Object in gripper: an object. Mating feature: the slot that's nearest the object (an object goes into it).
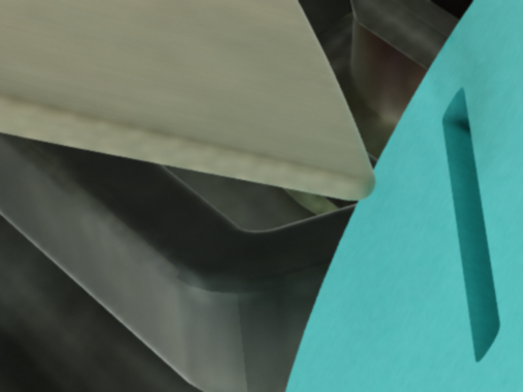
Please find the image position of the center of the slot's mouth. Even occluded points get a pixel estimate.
(469, 216)
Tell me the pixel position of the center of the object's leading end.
(337, 90)
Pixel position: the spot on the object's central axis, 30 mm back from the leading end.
(92, 37)
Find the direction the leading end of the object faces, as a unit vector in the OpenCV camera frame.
[0.92, 0.17, 0.35]
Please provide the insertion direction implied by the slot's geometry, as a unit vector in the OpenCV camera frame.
[0.85, 0.41, 0.33]
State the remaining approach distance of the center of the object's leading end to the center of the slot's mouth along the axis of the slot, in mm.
12.9 mm
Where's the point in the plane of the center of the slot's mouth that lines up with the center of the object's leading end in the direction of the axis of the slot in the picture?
(432, 139)
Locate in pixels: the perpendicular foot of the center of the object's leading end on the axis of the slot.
(369, 165)
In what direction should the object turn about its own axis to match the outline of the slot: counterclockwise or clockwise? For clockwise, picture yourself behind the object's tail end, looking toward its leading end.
clockwise
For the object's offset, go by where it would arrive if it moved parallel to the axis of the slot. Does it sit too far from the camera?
Yes.
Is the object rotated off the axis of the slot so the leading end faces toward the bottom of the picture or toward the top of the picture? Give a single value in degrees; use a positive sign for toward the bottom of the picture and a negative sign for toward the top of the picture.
-14
